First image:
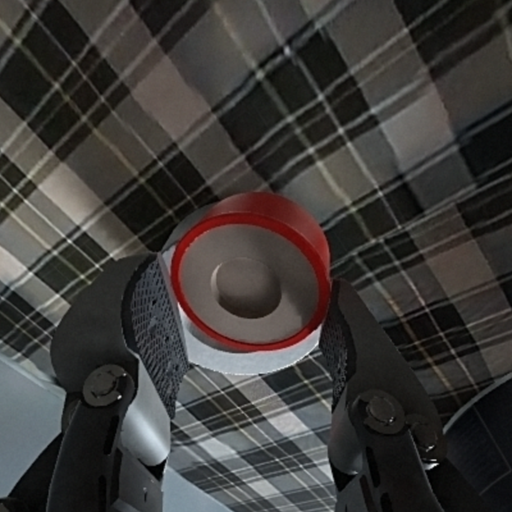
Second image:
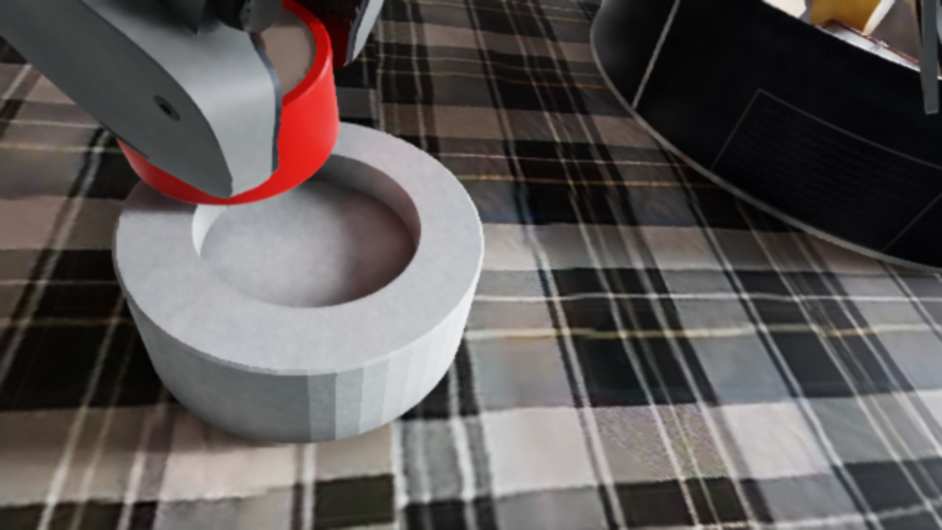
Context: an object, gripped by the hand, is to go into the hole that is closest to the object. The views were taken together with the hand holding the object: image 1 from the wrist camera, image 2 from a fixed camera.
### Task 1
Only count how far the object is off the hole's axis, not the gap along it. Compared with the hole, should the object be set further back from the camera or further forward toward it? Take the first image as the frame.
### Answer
Further back
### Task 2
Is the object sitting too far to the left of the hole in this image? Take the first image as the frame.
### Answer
No
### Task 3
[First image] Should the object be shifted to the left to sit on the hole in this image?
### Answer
Yes
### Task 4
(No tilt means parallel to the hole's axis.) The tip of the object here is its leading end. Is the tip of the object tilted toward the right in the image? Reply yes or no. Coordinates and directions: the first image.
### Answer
yes
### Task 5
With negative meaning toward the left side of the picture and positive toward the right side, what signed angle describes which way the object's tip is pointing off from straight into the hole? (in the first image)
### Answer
+9°
